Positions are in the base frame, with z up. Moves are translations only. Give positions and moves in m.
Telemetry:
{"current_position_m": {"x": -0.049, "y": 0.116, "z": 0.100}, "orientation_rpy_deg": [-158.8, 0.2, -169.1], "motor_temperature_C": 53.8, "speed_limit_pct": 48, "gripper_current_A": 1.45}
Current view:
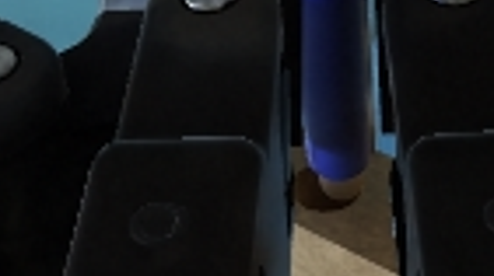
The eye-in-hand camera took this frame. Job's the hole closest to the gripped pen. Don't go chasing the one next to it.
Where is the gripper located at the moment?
{"x": -0.049, "y": 0.116, "z": 0.100}
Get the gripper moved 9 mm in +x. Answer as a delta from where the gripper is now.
{"x": 0.009, "y": 0.000, "z": 0.000}
